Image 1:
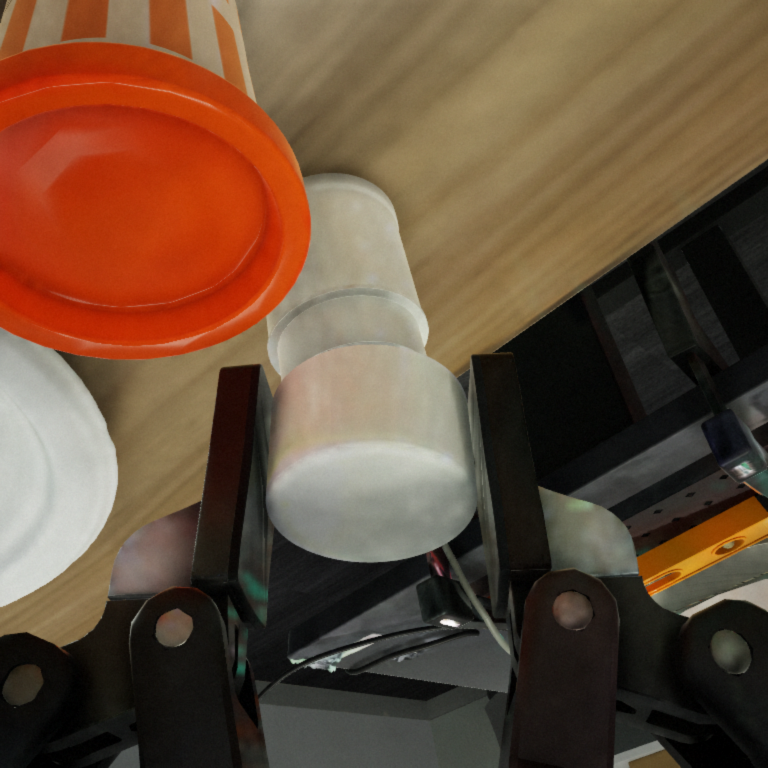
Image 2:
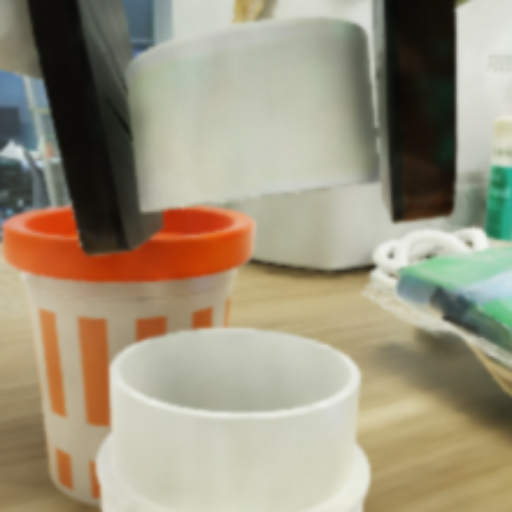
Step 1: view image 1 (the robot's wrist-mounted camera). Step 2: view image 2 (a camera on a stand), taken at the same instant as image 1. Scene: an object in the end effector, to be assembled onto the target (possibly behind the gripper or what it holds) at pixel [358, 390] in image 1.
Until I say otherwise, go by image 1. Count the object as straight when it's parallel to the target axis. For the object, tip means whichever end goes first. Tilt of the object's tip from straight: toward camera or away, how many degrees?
Away, 6°
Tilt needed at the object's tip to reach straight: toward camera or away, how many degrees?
Toward, 6°
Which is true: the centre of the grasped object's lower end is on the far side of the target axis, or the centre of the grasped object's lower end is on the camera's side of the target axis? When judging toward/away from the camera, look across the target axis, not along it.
Camera's side
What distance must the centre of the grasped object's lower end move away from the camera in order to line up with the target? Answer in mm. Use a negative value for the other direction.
18
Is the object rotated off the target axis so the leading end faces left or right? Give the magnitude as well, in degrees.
Right, 7 degrees
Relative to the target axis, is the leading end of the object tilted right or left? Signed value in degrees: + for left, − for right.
-7
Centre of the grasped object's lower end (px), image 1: (369, 412)
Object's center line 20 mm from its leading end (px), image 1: (371, 513)
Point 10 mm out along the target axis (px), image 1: (365, 432)
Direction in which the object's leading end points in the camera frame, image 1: [-0.03, -0.74, 0.67]
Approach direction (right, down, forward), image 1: [-0.17, -0.79, 0.59]
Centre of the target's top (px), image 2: (232, 363)
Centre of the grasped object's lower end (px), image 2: (257, 198)
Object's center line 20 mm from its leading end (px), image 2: (242, 49)
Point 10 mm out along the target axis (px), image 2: (233, 282)
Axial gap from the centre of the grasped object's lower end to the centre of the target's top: 18 mm
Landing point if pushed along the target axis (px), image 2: (255, 322)
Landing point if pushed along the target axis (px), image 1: (354, 331)
